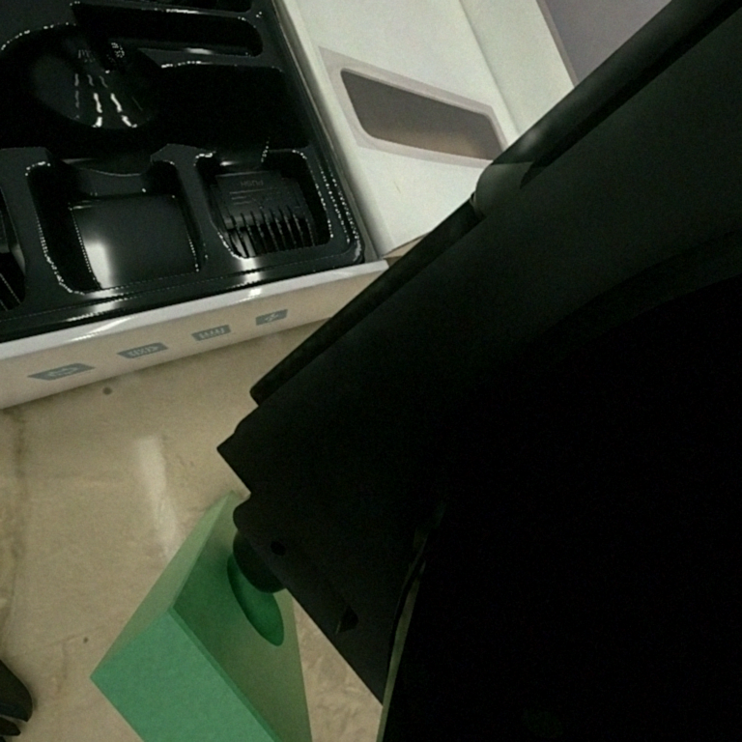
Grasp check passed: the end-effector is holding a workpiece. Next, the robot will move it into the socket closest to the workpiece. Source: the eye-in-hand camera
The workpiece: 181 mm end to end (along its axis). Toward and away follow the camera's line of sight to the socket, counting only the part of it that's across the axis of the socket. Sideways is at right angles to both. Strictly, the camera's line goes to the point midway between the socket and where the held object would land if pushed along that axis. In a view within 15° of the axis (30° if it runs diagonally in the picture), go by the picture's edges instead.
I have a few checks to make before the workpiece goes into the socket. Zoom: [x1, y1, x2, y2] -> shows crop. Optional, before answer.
[110, 450, 350, 690]
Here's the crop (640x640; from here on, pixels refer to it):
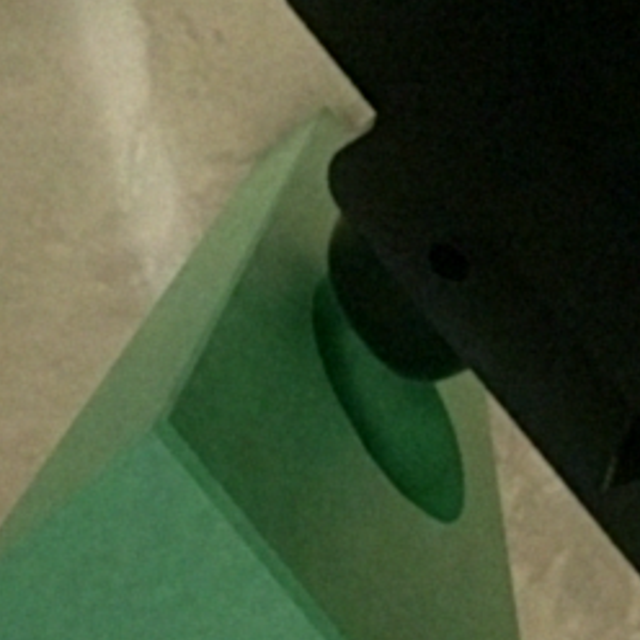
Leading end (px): (367, 311)
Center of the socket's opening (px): (390, 386)
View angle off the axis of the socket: 74.4 degrees
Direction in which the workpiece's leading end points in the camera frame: [-0.76, 0.59, -0.28]
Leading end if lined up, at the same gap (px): (404, 372)
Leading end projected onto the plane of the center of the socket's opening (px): (353, 324)
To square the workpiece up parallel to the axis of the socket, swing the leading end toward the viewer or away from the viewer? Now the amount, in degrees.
Toward, 5.1 degrees
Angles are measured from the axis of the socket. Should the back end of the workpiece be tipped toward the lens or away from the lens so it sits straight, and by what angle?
Away from the lens, 5.1°
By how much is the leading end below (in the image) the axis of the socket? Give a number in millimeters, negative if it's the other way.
-9
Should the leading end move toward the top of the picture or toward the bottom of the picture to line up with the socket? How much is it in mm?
Down, 9 mm
